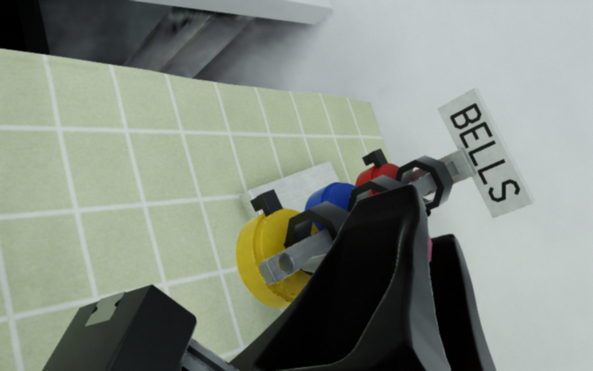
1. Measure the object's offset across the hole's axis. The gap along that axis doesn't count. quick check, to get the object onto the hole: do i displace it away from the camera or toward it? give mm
away from the camera, 2.0 mm
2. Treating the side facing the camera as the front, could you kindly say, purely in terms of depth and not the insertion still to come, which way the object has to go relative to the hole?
Toward the back
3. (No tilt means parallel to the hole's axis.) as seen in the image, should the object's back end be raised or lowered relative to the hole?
it should be raised.
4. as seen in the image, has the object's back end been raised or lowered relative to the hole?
it's been lowered.
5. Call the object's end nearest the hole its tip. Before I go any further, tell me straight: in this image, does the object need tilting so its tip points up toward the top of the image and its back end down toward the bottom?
No
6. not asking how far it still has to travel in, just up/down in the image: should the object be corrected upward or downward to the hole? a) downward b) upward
b
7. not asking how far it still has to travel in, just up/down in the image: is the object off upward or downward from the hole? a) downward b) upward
a
